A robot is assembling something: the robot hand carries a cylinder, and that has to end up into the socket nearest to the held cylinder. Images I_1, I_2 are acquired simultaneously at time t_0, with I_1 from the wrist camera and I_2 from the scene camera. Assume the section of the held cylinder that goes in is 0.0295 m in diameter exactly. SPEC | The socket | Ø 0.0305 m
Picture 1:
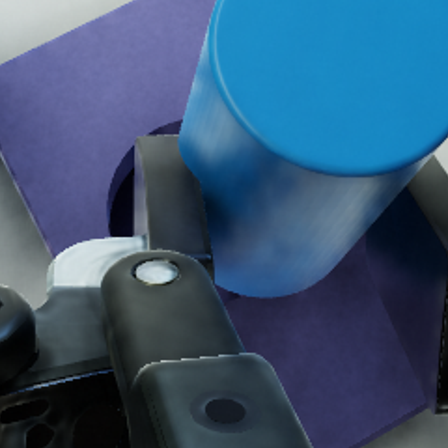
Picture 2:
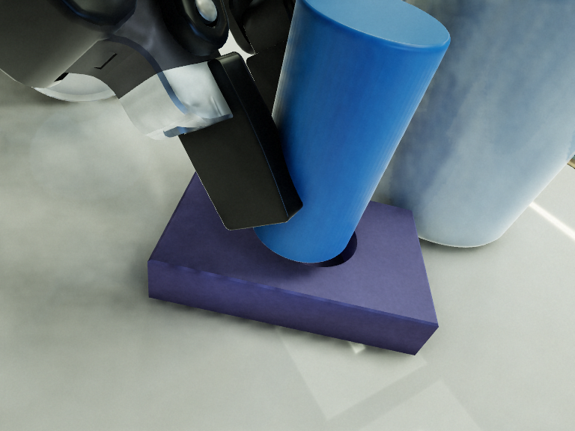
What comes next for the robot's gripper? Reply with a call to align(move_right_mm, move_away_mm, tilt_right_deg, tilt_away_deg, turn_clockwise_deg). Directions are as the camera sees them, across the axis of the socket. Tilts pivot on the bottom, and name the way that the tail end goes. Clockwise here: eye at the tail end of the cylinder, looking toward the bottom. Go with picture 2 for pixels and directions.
align(3.9, 7.7, -1, 4, 0)
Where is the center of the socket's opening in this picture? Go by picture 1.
[201, 208]
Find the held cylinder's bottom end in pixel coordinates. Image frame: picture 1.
[259, 203]
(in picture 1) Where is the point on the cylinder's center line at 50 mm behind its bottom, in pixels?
[324, 78]
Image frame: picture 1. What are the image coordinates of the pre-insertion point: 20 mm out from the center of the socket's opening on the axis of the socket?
[207, 175]
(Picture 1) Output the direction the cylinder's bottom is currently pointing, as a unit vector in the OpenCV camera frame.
[-0.07, 0.43, 0.90]
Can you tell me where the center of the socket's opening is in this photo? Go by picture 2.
[311, 230]
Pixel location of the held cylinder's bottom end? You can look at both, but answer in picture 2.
[300, 223]
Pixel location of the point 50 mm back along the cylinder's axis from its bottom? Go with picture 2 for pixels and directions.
[359, 57]
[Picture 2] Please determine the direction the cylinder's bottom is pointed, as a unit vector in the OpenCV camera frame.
[-0.21, 0.69, 0.70]
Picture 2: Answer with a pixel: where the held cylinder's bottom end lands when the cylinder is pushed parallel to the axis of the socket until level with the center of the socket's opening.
[294, 242]
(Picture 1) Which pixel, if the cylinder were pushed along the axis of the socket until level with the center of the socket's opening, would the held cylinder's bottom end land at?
[254, 215]
